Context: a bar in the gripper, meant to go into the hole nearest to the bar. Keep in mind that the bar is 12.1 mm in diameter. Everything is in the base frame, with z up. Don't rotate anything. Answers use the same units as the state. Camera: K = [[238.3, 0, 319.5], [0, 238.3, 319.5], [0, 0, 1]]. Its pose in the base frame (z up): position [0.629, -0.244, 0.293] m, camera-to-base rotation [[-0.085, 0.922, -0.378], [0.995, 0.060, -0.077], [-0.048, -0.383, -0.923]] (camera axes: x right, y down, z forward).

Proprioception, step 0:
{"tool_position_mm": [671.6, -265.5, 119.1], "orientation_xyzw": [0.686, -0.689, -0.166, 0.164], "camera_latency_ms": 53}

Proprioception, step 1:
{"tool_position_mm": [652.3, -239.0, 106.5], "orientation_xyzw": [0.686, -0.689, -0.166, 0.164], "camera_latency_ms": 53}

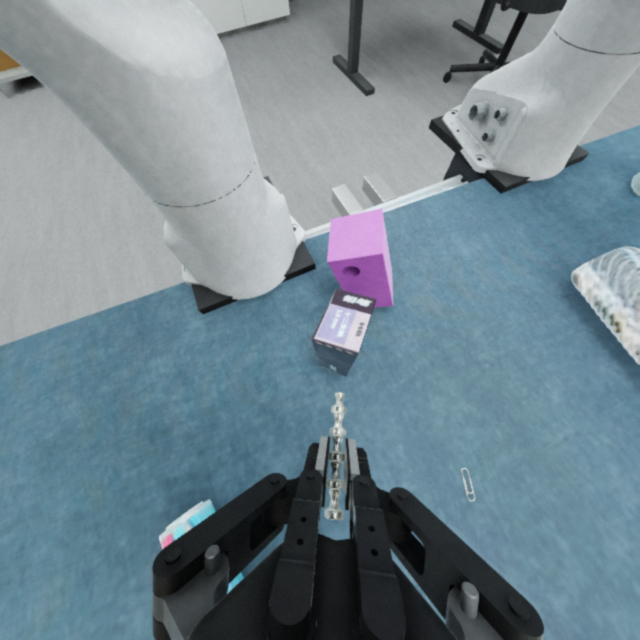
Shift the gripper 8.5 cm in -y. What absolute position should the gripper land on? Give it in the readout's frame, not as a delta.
[652.3, -324.0, 106.5]
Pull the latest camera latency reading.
53 ms
